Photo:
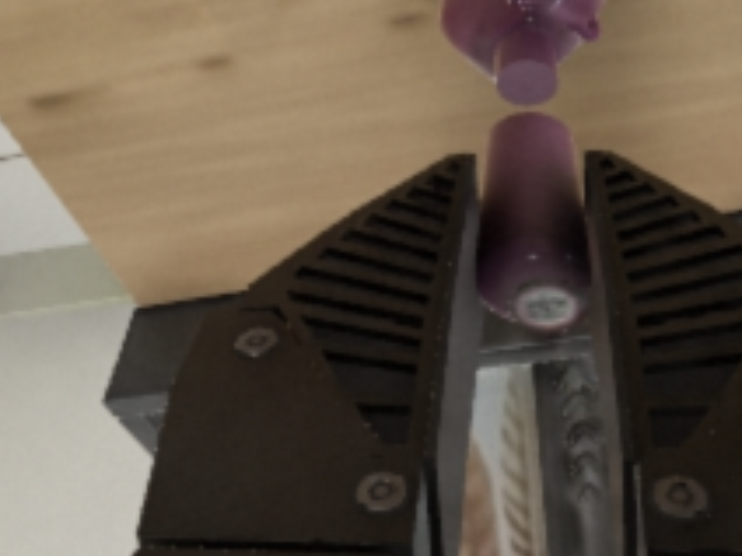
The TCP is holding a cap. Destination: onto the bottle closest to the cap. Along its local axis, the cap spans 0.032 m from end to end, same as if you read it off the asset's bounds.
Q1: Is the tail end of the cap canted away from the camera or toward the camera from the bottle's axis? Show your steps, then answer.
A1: Leading end at (530, 143)
30 mm back along its center line: (533, 281)
If it were straight, that would be at (535, 291)
The difference has a component of 9.6 px toward the camera
At about 4.24 px/mm, that's 9.6 / 4.24 = 2.3 mm
Its tail end leans asin(2.3 / 30) = 4° that way, so its leading end points away from the camera
Final answer: toward
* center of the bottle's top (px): (527, 83)
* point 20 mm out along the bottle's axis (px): (530, 164)
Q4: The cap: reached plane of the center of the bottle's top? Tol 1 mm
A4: no
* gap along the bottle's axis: 15.1 mm
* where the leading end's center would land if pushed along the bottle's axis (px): (527, 84)
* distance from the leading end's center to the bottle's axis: 0.2 mm
